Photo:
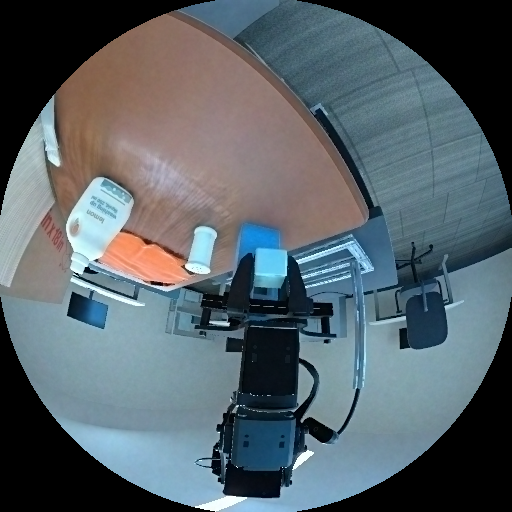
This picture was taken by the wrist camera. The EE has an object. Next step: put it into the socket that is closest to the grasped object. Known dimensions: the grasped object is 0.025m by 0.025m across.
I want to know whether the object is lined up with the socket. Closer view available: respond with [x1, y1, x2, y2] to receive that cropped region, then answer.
[210, 220, 310, 320]
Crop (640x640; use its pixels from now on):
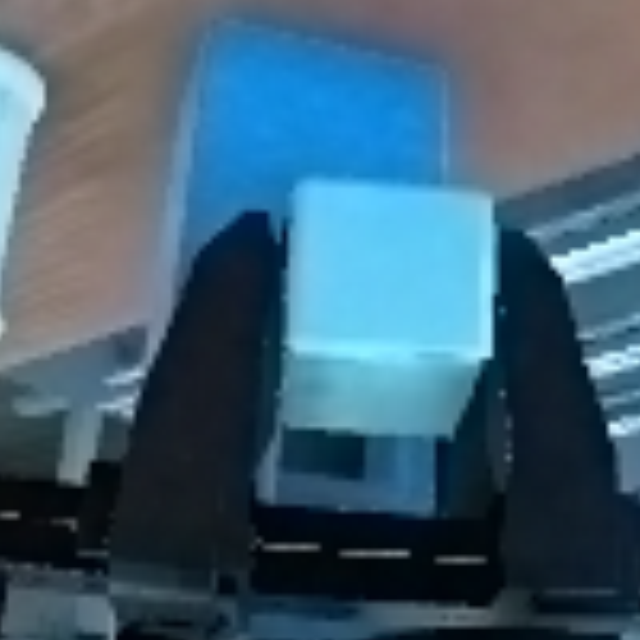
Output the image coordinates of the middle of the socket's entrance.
x=308, y=380
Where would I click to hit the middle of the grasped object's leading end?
x=374, y=352
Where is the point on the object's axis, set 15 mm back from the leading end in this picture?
x=385, y=302
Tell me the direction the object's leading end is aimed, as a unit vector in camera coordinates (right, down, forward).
[-0.03, 0.52, 0.86]
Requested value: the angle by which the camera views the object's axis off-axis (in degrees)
26
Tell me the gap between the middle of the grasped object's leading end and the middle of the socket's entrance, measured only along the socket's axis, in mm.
16.5
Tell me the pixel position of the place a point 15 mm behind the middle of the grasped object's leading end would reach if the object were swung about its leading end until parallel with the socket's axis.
x=412, y=315
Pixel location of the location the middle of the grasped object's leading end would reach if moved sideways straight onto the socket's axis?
x=340, y=345
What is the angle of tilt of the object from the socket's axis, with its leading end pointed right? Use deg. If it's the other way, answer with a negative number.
+13
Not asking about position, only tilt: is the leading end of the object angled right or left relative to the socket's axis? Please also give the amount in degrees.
13° right
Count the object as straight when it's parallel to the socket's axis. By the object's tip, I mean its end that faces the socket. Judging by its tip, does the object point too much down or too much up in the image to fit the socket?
down
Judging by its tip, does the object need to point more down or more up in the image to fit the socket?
up
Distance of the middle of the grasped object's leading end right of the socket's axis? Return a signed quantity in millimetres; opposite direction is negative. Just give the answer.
+4.8
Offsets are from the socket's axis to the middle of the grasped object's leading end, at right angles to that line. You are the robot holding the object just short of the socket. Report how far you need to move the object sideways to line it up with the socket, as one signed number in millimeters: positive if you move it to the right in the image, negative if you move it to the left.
-4.8 mm
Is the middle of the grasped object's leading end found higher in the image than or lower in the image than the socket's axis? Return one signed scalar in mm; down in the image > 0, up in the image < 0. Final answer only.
+0.6
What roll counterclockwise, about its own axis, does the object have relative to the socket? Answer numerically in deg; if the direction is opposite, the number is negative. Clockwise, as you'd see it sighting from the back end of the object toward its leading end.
0
